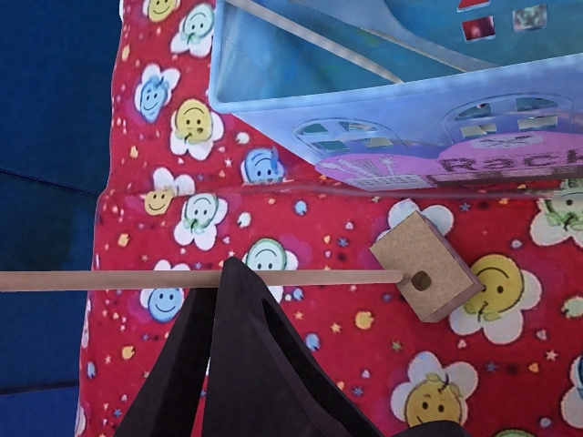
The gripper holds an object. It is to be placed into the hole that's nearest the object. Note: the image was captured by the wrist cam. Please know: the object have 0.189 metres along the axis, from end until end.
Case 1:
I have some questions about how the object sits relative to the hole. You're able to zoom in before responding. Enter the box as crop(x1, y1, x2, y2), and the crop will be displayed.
crop(330, 220, 450, 340)
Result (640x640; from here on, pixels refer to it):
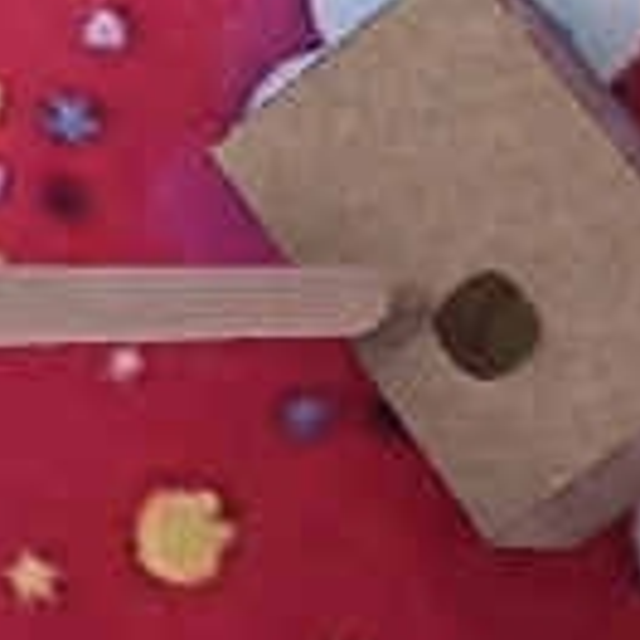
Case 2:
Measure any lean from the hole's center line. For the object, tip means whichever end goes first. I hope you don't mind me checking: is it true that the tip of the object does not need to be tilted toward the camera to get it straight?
Yes
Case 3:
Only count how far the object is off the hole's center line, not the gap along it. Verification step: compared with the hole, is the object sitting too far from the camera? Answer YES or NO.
YES
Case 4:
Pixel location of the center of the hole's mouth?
(486, 325)
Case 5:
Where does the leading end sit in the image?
(364, 300)
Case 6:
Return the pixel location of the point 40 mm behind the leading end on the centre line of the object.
(75, 304)
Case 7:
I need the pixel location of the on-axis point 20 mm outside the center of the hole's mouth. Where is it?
(416, 304)
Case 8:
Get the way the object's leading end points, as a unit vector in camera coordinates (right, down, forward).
[0.65, 0.08, 0.75]
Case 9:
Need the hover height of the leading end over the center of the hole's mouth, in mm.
11 mm
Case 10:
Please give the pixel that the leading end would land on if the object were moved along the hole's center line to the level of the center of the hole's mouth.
(406, 312)
